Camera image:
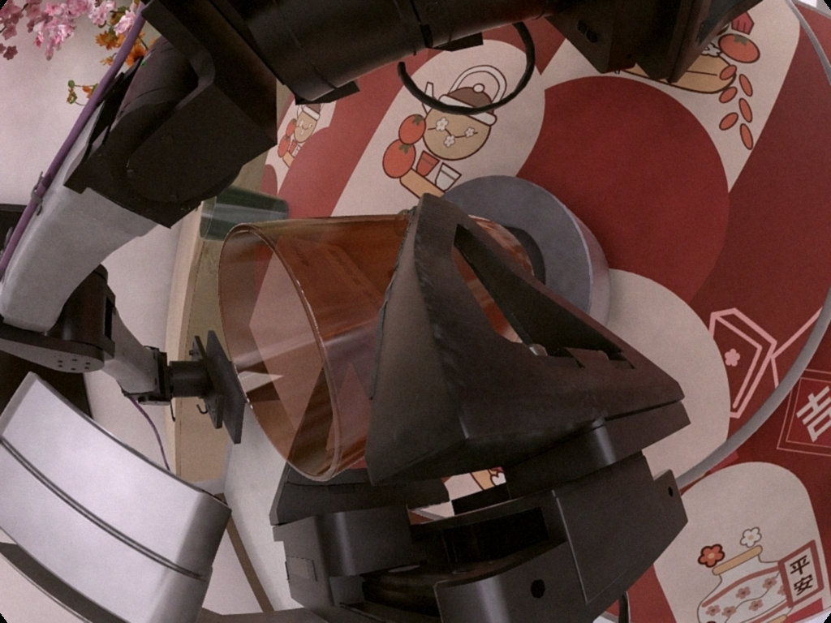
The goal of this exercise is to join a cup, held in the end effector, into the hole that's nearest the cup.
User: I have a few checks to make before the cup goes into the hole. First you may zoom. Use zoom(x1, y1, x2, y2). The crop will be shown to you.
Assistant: zoom(240, 10, 700, 470)
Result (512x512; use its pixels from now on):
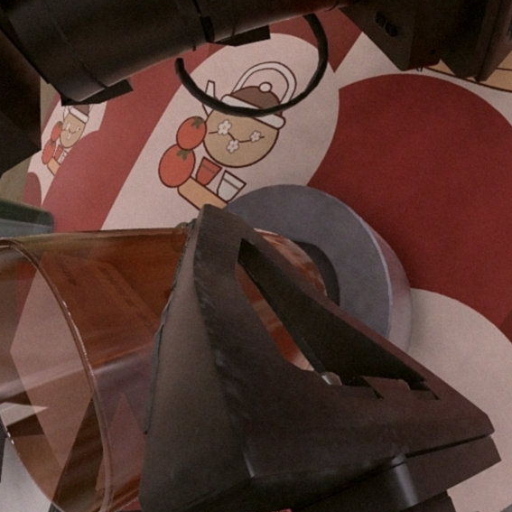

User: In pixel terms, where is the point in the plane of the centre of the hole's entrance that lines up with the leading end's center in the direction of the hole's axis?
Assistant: (270,314)

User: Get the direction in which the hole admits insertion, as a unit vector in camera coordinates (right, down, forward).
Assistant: [0.68, 0.04, 0.74]

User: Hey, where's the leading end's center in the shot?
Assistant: (252,311)

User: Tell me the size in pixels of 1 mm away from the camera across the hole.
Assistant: 2.0

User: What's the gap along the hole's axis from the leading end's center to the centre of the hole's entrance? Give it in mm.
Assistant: 12.9 mm

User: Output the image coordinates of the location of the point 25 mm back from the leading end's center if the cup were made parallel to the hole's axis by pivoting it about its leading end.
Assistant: (209,304)

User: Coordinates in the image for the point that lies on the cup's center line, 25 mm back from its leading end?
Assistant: (208,326)

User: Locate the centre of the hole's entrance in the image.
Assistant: (263,308)

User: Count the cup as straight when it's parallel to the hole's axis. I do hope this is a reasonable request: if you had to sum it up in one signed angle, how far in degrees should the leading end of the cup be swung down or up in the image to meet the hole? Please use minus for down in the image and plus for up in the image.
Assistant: -16°

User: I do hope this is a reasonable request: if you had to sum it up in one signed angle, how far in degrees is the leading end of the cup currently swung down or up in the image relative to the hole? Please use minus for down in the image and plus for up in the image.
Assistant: +16°

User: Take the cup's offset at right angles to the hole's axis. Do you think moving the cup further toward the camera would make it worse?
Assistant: Yes

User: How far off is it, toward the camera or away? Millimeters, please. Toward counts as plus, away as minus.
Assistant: +3.7 mm

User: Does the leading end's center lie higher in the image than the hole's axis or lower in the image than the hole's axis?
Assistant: Lower

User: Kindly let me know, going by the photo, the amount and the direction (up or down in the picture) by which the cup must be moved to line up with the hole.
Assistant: Up, 2.0 mm
